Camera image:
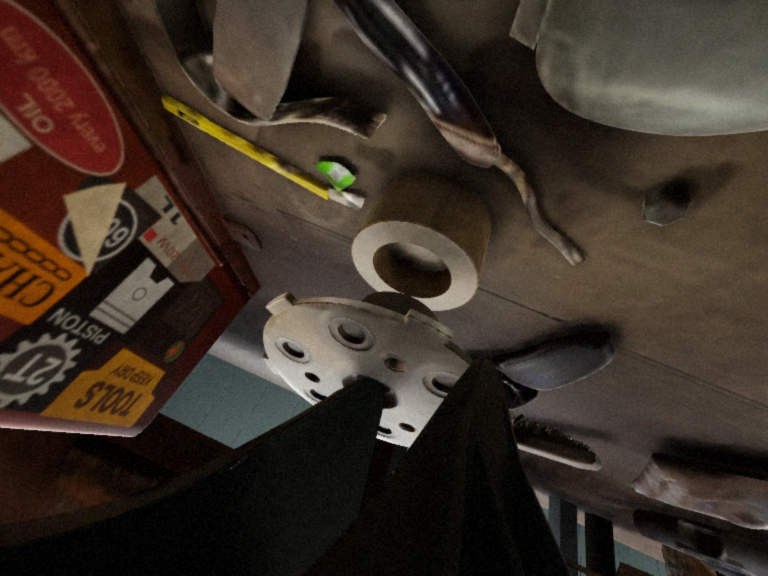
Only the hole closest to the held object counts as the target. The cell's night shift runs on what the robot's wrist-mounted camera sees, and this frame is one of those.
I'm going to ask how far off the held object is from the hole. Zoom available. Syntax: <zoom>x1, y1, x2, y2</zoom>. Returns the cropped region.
<zoom>290, 190, 540, 440</zoom>
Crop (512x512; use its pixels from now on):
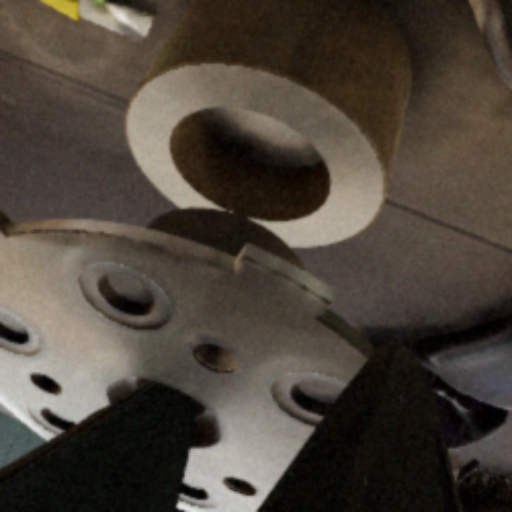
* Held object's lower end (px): (219, 273)
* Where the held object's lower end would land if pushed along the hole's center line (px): (261, 169)
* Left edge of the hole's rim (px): (169, 139)
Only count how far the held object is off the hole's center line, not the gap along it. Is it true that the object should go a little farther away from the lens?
Yes
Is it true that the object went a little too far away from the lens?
No
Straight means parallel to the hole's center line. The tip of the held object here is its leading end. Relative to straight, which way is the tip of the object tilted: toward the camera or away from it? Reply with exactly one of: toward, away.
away
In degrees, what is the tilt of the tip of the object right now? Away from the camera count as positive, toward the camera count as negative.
+13°
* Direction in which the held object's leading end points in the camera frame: [0.33, -0.63, 0.70]
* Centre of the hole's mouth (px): (246, 170)
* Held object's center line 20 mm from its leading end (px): (196, 332)
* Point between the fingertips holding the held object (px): (250, 356)
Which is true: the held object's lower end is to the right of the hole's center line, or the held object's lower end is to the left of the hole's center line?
Right
